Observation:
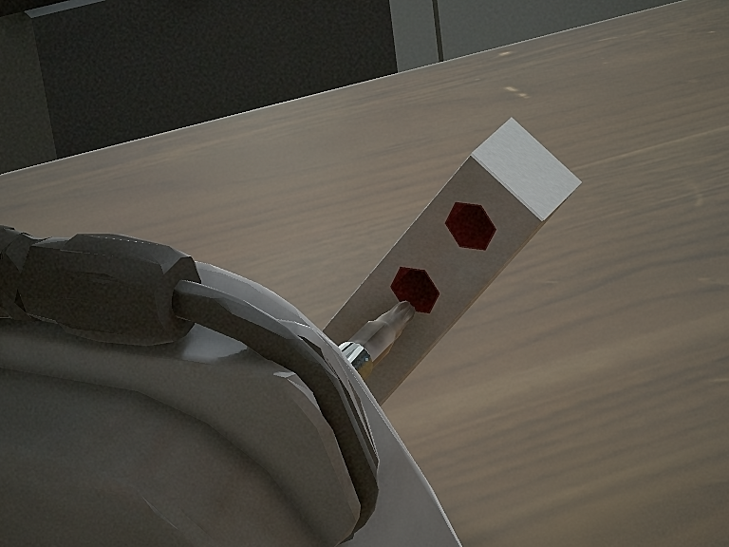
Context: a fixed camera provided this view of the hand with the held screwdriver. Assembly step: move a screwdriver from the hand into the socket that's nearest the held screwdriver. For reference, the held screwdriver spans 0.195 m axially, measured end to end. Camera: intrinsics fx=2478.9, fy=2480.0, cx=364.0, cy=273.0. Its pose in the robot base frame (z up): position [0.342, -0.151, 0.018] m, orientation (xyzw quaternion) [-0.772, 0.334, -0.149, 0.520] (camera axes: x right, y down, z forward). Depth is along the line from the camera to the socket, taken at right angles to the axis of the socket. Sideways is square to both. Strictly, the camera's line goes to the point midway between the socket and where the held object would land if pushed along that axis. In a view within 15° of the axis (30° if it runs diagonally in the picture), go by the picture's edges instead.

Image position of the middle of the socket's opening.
(414, 290)

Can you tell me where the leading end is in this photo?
(409, 306)

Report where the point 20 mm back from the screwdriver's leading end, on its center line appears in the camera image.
(364, 350)

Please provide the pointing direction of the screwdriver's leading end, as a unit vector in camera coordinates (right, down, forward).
[0.46, -0.42, 0.78]

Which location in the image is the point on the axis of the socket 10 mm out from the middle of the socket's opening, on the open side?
(393, 310)

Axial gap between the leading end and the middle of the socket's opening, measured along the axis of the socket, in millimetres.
3.7 mm

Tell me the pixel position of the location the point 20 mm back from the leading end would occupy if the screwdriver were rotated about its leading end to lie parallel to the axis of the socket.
(364, 349)

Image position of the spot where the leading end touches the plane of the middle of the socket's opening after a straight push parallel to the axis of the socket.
(417, 299)

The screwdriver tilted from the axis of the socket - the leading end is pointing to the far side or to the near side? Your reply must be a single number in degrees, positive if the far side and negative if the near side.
0

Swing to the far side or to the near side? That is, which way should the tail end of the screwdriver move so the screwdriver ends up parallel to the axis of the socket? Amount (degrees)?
0 degrees

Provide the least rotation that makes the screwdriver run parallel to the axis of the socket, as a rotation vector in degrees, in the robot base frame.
[0, 0, 0]

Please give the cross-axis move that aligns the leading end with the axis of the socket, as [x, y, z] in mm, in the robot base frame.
[-0.1, 0.3, 2.1]

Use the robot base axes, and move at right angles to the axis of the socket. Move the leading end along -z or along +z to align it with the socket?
+z
